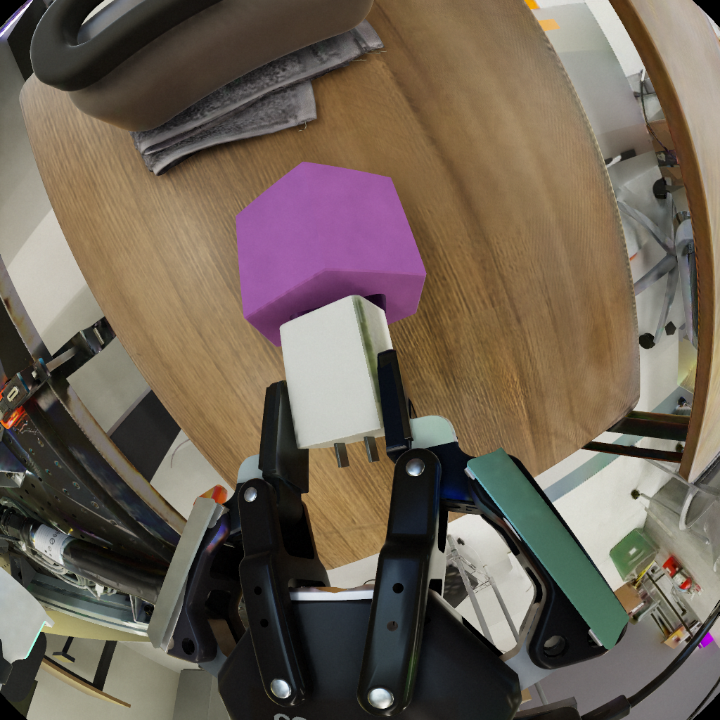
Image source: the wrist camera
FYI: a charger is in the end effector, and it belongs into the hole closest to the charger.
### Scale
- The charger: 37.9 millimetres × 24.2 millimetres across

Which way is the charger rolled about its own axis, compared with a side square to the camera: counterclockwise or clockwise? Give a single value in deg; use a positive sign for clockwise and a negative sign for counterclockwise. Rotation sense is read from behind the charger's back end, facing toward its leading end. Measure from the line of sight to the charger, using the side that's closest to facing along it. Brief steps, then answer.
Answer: Across its leading end, its midline runs from (294,335) to (373,300)
Square to the camera, that would run from (284,326) to (378,310)
So it's rolled about 29° counterclockwise
So: -29
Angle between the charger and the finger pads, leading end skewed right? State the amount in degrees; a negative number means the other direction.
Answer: 0
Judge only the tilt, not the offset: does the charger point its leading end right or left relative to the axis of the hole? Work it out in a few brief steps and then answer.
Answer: Leading end at (331,318)
50 mm back along its center line: (354,445)
If it were straight, that would be at (359,444)
The difference has a component of 5.1 px left
At about 2.79 px/mm, that's 5.1 / 2.79 = 1.8 mm
Its back end leans asin(1.8 / 50) = 2° that way, so its leading end points right
So: right
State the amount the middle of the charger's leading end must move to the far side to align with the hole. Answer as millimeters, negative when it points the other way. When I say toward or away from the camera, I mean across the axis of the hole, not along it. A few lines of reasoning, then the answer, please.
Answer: Leading end at (331,318), hole at (340,315)
Gap along the axis ≈ 7.7 mm
Pushed straight in, it lands at (327,301)
Its miss has a component of 16.2 px to the near side
Scale that way ≈ 0.91 px/mm
Offset = 16.2 / 0.91 = 17.8 mm
So: +17.8
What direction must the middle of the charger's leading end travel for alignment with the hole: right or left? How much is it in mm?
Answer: right, 4.1 mm
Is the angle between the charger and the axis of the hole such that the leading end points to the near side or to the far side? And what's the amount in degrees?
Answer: far side, 6°
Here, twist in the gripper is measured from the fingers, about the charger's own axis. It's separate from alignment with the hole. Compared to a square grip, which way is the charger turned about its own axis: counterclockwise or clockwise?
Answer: counterclockwise
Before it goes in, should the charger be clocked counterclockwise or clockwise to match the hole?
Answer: clockwise
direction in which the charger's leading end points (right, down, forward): [-0.18, -0.92, 0.33]
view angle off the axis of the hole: 68°
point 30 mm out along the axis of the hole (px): (355,378)
